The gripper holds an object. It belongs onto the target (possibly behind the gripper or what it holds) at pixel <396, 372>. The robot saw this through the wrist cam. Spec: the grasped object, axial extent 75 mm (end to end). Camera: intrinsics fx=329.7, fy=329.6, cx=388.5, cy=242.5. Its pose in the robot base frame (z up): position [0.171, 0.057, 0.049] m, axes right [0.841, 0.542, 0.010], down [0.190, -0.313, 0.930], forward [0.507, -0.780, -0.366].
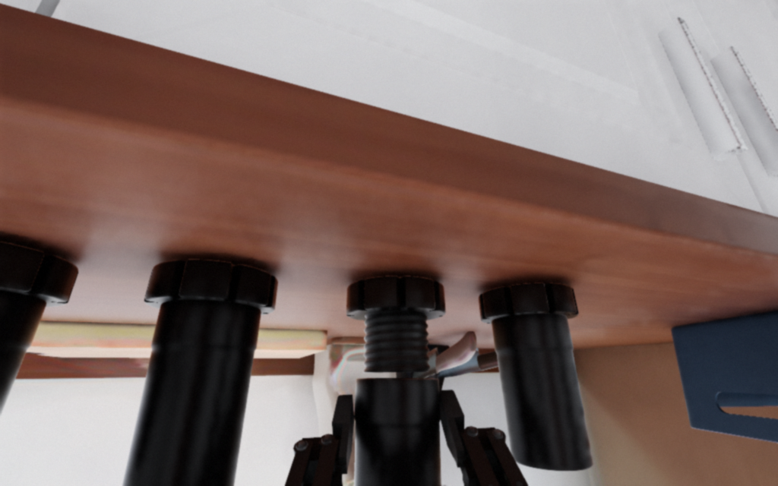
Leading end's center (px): [397, 378]
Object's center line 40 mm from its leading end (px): [397, 468]
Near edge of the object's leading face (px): [397, 379]
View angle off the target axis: 90°
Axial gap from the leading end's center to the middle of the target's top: 3.0 mm
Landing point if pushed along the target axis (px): [397, 372]
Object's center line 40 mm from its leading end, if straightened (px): [398, 468]
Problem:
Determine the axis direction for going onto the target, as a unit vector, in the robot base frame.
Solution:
[0.00, 0.00, -1.00]
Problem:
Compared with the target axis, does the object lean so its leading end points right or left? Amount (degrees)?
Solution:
Right, 1°
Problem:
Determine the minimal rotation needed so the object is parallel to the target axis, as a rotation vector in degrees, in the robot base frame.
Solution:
[0, 1, 0]
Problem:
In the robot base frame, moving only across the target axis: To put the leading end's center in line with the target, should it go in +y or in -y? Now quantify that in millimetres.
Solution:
-y, 2.1 mm
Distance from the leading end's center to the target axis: 2.2 mm
